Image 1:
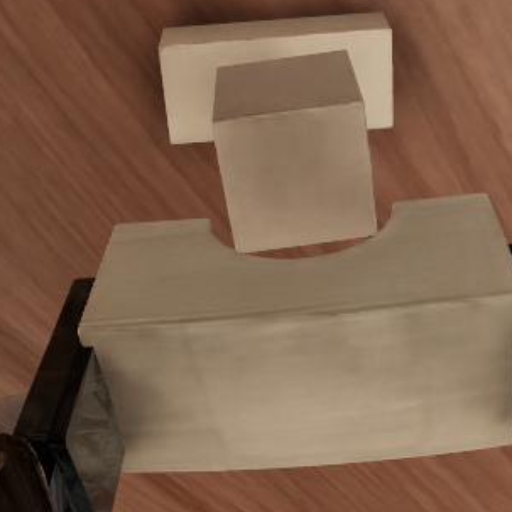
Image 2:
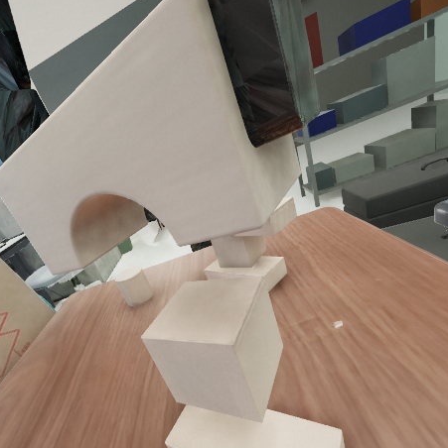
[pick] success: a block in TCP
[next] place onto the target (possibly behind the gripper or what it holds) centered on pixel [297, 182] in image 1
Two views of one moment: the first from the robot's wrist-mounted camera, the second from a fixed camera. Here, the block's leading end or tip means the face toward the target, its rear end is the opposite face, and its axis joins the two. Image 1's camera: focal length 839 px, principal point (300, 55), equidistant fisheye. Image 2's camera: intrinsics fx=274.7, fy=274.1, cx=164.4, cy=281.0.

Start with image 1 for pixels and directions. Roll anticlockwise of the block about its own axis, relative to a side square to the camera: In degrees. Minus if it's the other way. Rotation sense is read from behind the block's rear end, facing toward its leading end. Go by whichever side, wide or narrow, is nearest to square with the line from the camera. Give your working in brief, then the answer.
Across its leading end, its midline runs from (131, 294) to (486, 265)
Square to the camera, that would run from (129, 283) to (485, 276)
So it's rolled about 4° anticlockwise
Final answer: +4
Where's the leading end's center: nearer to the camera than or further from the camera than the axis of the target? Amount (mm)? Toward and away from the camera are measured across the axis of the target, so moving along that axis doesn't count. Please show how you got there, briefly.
Image 1: leading end at (307, 283), target at (297, 182)
Image 2: leading end at (158, 233), target at (202, 305)
Let g be the gap along the axis, d the offset away from image 1's camera, and s the offset to the right in image 1
s ≈ -0.4 mm
In image 1 it looks 17.2 mm out along the axis: 0.49 g + 0.87 d = 17.2
In image 2 it looks 20.4 mm out along the axis: 0.86 g - 0.41 d - 0.31 s = 20.4
Solving: g = 26.0 mm, d = 5.1 mm
Final answer: 5.1 mm further
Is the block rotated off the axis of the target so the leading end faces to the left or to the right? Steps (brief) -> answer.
Leading end at (307, 283)
20 mm back along its center line: (308, 358)
If it were straight, that would be at (316, 360)
The difference has a component of 7.4 px to the left
At about 6.73 px/mm, that's 7.4 / 6.73 = 1.1 mm
Its rear end leans asin(1.1 / 20) = 3° that way, so its leading end points to the right
Final answer: Right
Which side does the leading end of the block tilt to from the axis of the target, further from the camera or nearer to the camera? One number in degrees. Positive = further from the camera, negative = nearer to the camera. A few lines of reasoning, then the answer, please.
Leading end at (307, 283)
20 mm back along its center line: (308, 358)
If it were straight, that would be at (316, 360)
The difference has a component of 2.5 px nearer to the camera
At about 4.97 px/mm, that's 2.5 / 4.97 = 0.5 mm
Its rear end leans asin(0.5 / 20) = 1° that way, so its leading end points further from the camera
Final answer: +1
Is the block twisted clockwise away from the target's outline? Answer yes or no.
Yes
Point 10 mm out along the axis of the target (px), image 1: (300, 208)
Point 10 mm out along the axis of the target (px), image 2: (191, 276)
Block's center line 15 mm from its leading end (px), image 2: (131, 173)
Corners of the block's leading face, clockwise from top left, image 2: (51, 276), (116, 234), (302, 174), (264, 229)
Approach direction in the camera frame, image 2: [0.38, 0.84, 0.40]
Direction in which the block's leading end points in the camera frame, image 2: [0.41, 0.84, 0.35]
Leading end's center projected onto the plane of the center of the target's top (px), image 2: (194, 316)
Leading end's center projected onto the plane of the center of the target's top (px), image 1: (298, 205)
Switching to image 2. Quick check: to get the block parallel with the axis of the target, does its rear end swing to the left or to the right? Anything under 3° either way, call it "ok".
ok
